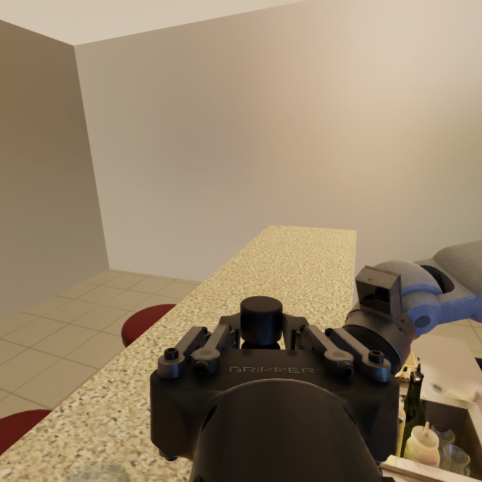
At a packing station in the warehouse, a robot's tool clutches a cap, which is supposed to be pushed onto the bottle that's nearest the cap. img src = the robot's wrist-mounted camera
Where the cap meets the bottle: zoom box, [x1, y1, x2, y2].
[210, 280, 310, 380]
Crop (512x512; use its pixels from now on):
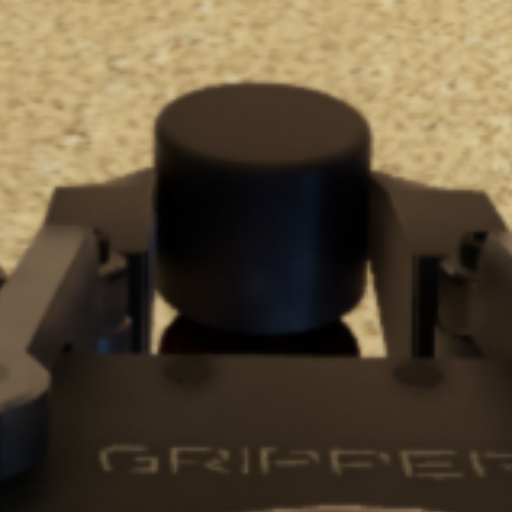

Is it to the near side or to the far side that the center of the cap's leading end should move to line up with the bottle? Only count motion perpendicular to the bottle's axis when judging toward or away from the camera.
near side

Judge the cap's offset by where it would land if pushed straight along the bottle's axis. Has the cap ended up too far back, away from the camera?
Yes

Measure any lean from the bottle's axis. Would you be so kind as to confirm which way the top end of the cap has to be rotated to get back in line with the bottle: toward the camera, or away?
Toward
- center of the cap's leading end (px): (259, 276)
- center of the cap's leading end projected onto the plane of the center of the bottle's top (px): (259, 294)
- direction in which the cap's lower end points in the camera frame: [-0.01, 0.98, 0.20]
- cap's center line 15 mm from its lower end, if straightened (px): (258, 183)
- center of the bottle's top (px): (258, 346)
